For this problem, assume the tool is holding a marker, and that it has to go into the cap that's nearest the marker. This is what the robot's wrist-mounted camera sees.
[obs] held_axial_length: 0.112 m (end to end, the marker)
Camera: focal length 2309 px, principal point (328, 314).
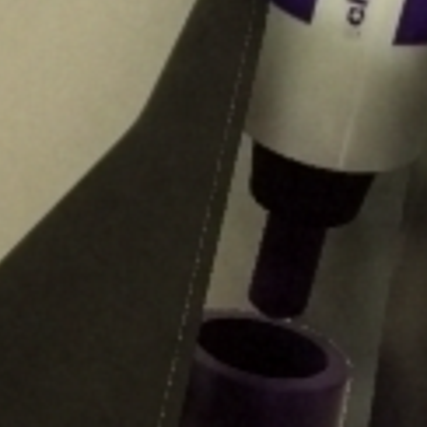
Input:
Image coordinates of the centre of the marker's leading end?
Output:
(271, 320)
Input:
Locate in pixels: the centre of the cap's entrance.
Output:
(261, 347)
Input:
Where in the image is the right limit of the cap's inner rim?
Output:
(328, 364)
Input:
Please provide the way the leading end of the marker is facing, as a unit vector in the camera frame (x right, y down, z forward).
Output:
[-0.23, 0.82, 0.52]
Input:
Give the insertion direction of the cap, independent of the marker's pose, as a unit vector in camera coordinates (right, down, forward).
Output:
[-0.23, 0.90, 0.37]
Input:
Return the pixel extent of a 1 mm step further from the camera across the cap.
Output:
4.8
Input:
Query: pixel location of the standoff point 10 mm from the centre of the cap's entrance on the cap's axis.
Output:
(289, 235)
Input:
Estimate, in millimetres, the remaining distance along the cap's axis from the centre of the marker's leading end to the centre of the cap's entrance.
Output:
1.2 mm
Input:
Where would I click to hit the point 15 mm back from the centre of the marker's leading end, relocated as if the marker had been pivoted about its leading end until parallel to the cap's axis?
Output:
(313, 153)
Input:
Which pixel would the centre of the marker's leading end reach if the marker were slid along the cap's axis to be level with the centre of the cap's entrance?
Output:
(268, 333)
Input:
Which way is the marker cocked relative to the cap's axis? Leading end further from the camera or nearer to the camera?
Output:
further
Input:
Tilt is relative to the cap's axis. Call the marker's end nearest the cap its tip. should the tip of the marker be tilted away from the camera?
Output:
no
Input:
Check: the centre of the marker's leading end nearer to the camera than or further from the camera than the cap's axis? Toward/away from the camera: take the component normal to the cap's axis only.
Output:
further
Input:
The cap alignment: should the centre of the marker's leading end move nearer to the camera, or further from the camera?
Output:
nearer
